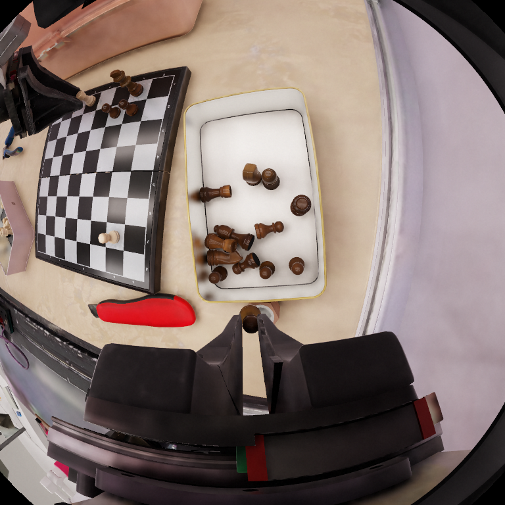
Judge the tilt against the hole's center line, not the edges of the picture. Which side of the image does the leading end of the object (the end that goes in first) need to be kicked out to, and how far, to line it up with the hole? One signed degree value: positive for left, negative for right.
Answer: -8.9°
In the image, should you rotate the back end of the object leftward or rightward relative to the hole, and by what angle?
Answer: Leftward, 8.9°
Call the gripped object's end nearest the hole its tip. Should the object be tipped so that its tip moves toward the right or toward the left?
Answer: Its tip should move toward the right.
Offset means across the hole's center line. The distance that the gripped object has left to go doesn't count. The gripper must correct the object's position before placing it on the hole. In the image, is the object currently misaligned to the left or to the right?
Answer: To the left
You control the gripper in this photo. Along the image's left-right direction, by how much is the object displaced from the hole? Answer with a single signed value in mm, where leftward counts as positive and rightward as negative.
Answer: +9 mm
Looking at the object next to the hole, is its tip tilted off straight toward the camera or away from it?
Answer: Its tip is tilted off away from the camera.
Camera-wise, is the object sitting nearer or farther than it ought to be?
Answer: nearer
